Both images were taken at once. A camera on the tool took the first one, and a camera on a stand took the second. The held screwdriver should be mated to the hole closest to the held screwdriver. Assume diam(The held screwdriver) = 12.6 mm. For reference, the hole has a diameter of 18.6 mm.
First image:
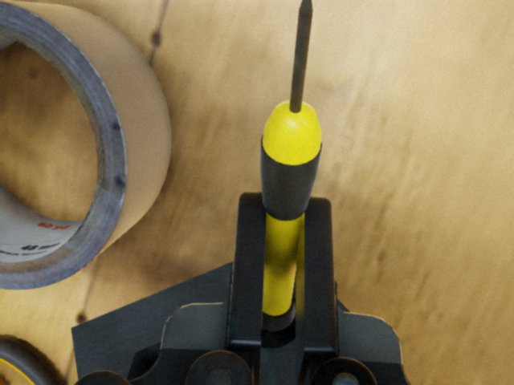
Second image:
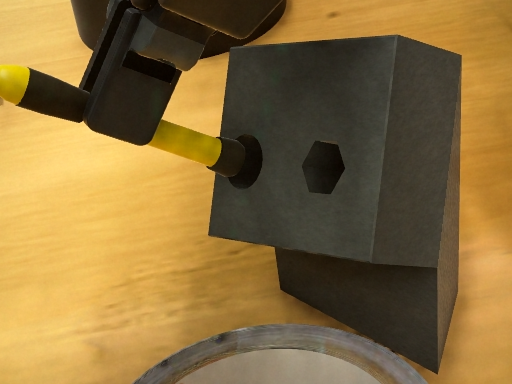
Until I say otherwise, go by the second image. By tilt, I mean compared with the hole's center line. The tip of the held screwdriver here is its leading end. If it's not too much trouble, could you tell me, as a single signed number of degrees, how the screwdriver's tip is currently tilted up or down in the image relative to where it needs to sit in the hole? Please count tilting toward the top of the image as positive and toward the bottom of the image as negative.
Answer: -9°
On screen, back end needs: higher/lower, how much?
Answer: Lower, 9°
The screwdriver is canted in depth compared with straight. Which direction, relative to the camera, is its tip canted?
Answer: Toward the camera
